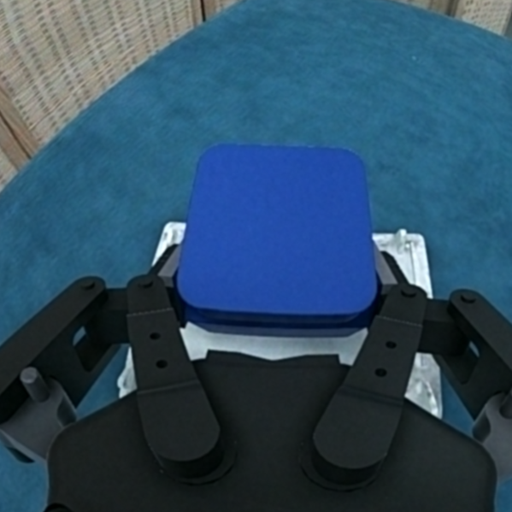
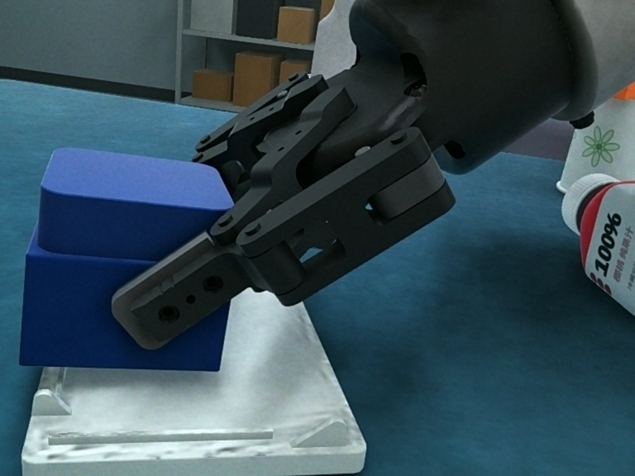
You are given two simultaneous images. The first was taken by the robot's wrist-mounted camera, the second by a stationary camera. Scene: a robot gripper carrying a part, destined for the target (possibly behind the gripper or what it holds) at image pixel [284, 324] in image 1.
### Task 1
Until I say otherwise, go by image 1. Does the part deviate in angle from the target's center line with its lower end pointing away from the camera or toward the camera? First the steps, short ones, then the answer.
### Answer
If it were straight, the part would be seen about 22° from end-on
It's seen about 16° from end-on
Its upper end leans 22 - 16 = 6° toward the camera, so its lower end points away from the camera
Answer: Away
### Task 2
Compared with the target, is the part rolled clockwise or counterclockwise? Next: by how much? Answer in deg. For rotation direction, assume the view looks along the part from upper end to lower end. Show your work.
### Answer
Across its lower end, its midline runs from (213, 266) to (346, 271)
Matched to the target, that would run from (213, 264) to (346, 273)
So it's rolled about 2° counterclockwise
Answer: Counterclockwise, 2°
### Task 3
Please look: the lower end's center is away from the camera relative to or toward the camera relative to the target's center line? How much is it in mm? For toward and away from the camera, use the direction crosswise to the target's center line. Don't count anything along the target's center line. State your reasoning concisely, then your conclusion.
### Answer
Image 1: lower end at (279, 270), target at (284, 324)
Image 2: lower end at (123, 324), target at (189, 334)
Let g be the gap along the axis, d the offset away from image 1's camera, and s the offset to the right in image 1
s ≈ 0.0 mm
In image 1 it looks 25.7 mm out along the axis: 0.21 g + 0.98 d = 25.7
In image 2 it looks 3.3 mm out along the axis: 0.87 g - 0.1 d + 0.48 s = 3.3
Solving: g = 6.6 mm, d = 24.8 mm
Answer: Away, 24.8 mm
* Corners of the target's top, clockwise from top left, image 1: (160, 219), (423, 233), (444, 422), (118, 402)
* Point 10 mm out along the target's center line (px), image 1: (283, 319)
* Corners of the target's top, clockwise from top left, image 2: (70, 258), (284, 260), (370, 450), (13, 473)
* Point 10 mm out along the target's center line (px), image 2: (190, 311)
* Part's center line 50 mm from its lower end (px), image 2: (138, 195)
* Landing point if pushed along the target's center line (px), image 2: (123, 340)
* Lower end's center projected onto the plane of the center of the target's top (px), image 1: (280, 275)
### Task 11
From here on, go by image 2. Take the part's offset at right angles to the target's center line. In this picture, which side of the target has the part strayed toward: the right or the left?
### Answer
It has strayed toward the left.
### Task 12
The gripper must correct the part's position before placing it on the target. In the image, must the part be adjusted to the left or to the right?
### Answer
To the right
